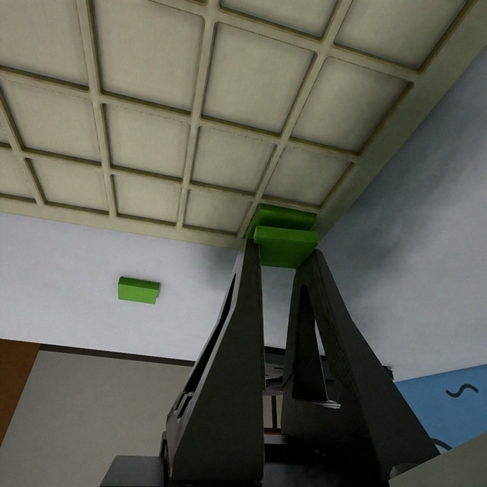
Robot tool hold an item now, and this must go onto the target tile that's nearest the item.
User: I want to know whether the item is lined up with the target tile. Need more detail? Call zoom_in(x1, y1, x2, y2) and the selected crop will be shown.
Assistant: zoom_in(220, 170, 350, 300)
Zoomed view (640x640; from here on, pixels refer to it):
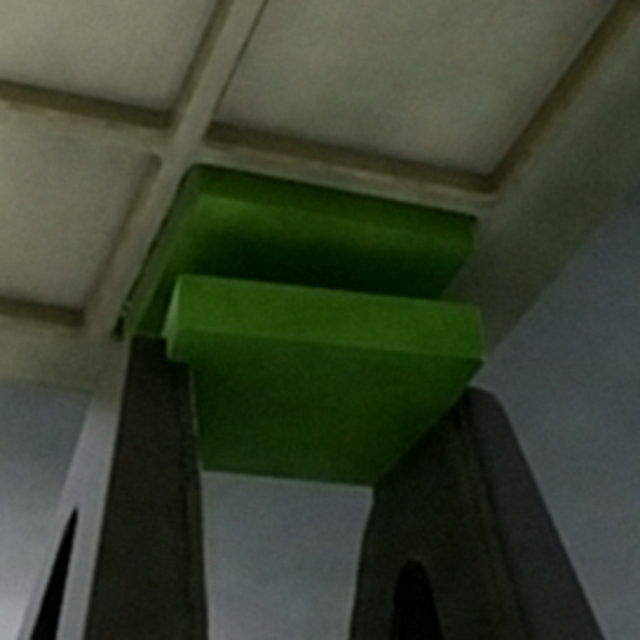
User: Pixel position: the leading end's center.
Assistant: x=296, y=363
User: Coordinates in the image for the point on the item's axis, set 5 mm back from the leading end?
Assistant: x=297, y=413
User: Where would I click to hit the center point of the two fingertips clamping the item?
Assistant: x=293, y=385
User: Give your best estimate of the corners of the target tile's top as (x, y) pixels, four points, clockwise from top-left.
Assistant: x=199, y=193, x=480, y=247, x=364, y=401, x=119, y=360
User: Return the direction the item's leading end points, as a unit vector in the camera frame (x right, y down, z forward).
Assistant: [0.05, -0.86, 0.50]
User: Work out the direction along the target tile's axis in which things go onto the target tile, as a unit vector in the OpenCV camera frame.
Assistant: [0.02, -0.82, 0.57]
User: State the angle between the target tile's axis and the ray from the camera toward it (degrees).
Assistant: 53°
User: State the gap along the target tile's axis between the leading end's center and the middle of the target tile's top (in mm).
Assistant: 6.4 mm
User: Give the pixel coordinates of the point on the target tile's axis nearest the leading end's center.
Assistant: x=293, y=364
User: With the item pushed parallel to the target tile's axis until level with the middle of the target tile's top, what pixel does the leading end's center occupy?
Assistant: x=292, y=306
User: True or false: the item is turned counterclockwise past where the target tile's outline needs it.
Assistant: True
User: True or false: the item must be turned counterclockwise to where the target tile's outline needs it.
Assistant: False
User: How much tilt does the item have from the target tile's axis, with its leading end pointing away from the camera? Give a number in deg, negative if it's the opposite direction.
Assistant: -4
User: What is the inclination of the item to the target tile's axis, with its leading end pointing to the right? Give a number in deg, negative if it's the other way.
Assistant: 2
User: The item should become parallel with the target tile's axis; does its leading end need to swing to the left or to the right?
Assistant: left
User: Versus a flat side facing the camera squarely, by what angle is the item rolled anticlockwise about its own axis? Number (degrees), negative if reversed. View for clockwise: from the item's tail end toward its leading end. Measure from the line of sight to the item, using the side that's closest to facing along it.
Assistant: -14
